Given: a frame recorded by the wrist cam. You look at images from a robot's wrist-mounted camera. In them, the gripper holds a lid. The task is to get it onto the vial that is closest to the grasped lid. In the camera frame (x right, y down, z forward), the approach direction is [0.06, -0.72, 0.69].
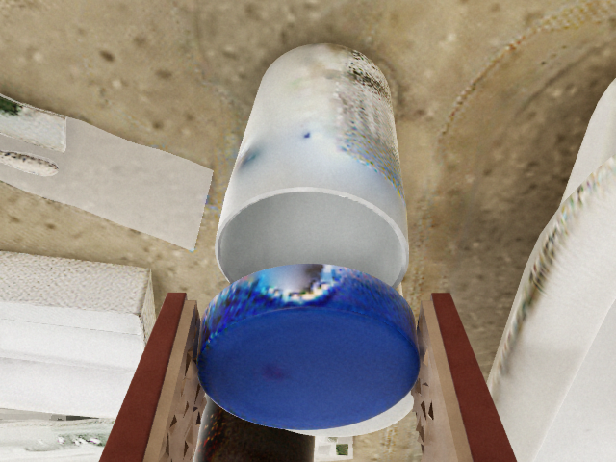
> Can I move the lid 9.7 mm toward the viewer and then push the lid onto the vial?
Not yet. Tilt the lid's tail end 5° to the left, pivoting on its leading end. Then make that move, and push it straight on.
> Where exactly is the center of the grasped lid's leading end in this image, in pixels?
[307, 333]
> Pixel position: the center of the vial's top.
[311, 260]
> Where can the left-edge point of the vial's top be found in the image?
[213, 252]
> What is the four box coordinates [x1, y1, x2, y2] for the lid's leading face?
[199, 262, 415, 391]
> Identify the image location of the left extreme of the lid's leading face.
[200, 331]
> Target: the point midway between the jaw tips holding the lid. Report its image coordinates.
[308, 346]
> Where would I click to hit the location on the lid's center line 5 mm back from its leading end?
[308, 355]
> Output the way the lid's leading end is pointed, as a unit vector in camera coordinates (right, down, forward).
[-0.02, -0.71, 0.70]
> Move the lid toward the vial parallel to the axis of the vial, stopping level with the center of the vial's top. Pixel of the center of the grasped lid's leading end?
[311, 292]
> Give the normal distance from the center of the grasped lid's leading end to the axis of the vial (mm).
9.7 mm
